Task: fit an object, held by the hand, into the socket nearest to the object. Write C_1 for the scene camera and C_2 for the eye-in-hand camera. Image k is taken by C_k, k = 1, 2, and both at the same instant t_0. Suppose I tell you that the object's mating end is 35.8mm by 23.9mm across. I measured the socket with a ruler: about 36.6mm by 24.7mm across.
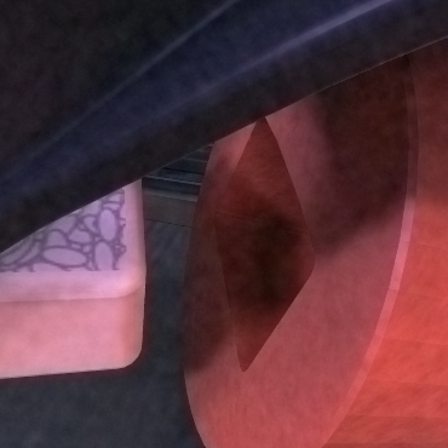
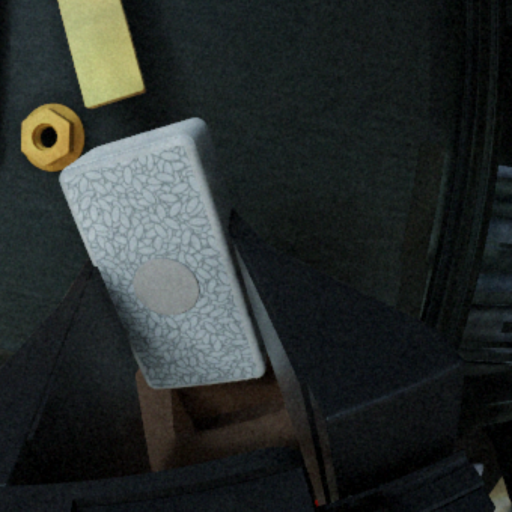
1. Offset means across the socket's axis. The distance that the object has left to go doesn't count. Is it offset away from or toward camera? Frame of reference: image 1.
Away

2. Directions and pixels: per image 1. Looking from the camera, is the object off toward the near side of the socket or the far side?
Far side

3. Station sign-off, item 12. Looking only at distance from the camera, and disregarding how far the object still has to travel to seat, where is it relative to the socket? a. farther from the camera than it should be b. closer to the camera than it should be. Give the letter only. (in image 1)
a

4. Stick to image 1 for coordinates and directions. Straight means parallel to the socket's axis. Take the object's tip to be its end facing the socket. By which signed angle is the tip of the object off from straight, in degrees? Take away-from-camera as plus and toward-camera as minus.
-7.3°

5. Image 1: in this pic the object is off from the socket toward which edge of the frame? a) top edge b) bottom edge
b

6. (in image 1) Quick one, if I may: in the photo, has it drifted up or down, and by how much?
Down, 1.5 mm

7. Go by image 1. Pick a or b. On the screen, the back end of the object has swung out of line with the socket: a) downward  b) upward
a

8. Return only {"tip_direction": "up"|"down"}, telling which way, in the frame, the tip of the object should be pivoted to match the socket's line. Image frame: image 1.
{"tip_direction": "down"}
